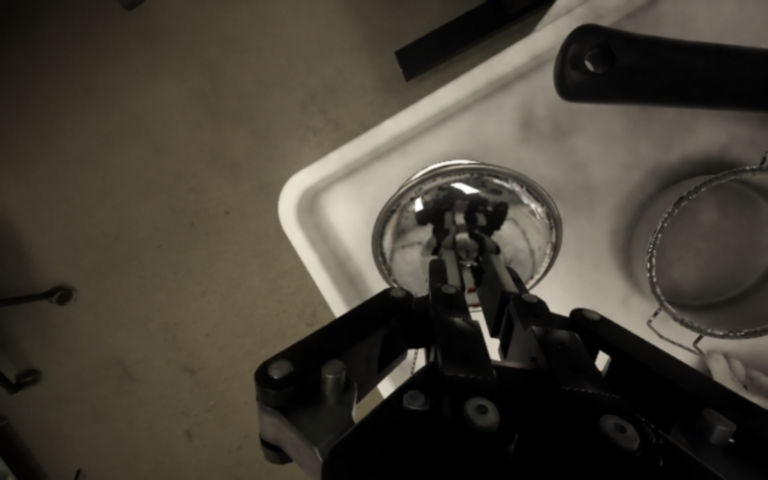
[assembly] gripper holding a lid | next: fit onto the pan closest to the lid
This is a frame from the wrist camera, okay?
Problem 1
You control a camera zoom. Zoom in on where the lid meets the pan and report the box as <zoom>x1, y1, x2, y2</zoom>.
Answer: <zoom>230, 70, 600, 440</zoom>
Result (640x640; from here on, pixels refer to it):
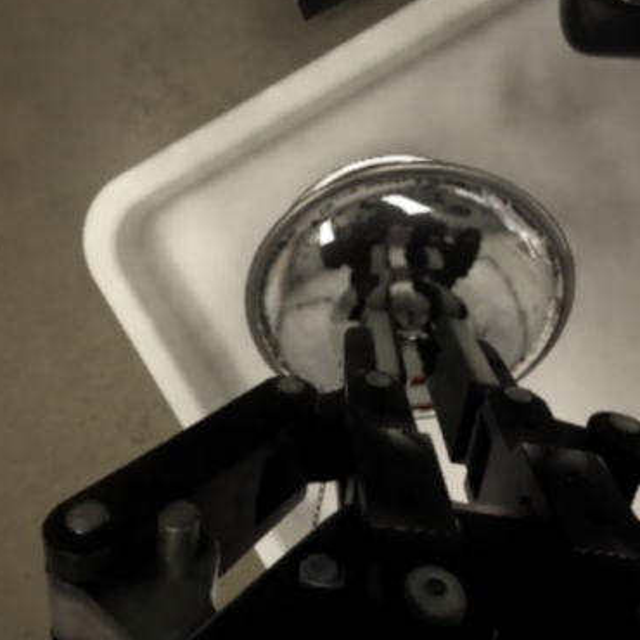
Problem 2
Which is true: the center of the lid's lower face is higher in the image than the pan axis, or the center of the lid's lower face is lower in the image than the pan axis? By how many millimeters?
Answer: 3.3 mm higher
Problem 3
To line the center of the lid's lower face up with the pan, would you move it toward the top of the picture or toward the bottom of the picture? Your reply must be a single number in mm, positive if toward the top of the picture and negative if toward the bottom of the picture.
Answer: -3.3
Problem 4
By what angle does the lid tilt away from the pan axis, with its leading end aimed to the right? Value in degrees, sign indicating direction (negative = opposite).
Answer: -3
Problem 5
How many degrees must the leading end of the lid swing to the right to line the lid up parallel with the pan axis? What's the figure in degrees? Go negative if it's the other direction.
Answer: 3
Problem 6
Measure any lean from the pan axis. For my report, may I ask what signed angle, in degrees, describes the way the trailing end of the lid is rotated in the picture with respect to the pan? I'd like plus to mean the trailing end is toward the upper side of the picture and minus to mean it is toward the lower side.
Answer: -24°
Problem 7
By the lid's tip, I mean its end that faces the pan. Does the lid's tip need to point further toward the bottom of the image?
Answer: Yes
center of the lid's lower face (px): [402, 308]
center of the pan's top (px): [393, 290]
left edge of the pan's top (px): [261, 286]
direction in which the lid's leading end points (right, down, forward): [0.08, -0.59, 0.80]
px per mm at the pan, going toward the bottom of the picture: 2.6
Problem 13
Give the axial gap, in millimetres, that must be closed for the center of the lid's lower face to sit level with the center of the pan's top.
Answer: Unclear from nearly end-on: about 32 to 56 mm. A side view would help.
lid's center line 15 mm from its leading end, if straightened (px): [407, 320]
